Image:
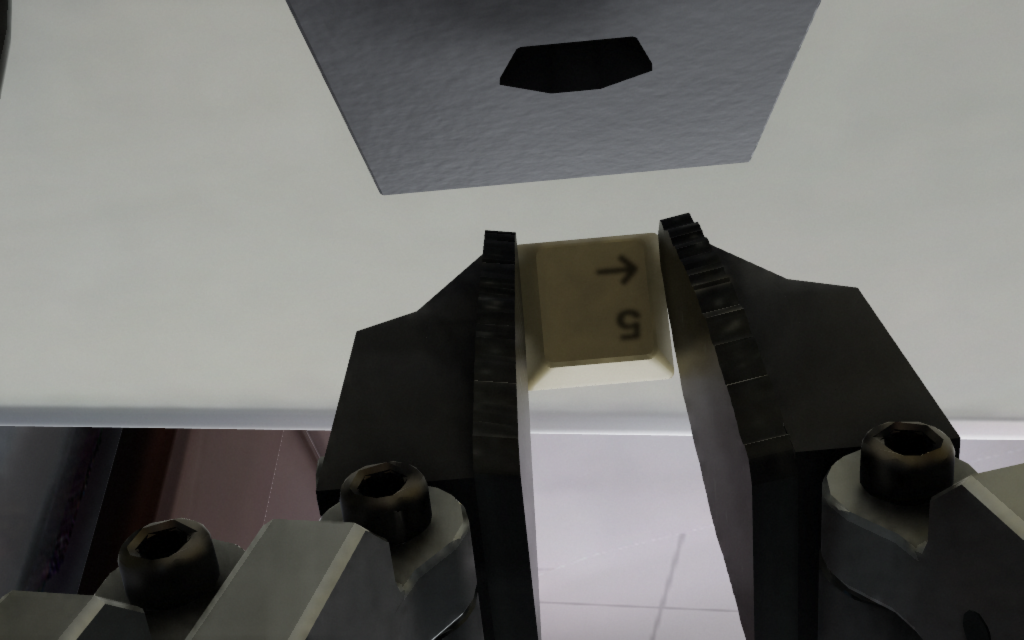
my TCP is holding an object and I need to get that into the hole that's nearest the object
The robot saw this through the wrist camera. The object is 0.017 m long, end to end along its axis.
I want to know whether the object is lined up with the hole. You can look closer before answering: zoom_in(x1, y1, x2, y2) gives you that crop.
zoom_in(300, 0, 860, 560)
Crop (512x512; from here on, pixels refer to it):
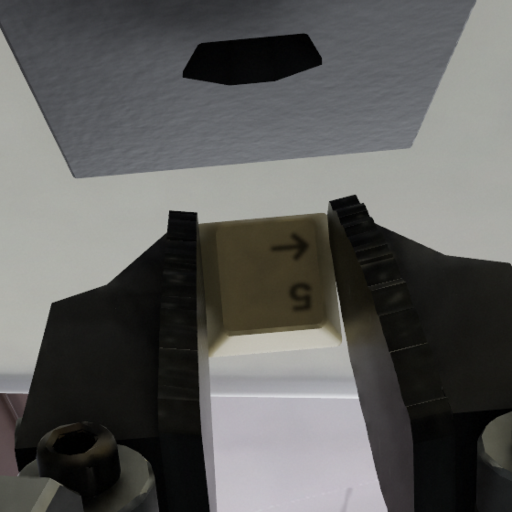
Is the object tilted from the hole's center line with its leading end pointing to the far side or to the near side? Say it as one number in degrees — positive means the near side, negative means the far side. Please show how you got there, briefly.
If it were straight, the object would be seen about 74° from end-on
It's seen about 71° from end-on
Its back end leans 74 - 71 = 3° to the near side, so its leading end points to the far side
Answer: -3
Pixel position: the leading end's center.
[260, 214]
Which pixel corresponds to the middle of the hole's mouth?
[252, 61]
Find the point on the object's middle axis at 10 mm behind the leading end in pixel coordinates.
[268, 291]
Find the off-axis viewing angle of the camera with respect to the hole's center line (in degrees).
67
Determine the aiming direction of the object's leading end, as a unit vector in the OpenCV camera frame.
[-0.08, -0.96, 0.27]
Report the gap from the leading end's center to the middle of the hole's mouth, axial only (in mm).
20.5
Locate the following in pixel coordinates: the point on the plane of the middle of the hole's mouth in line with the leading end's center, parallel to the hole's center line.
[246, 60]
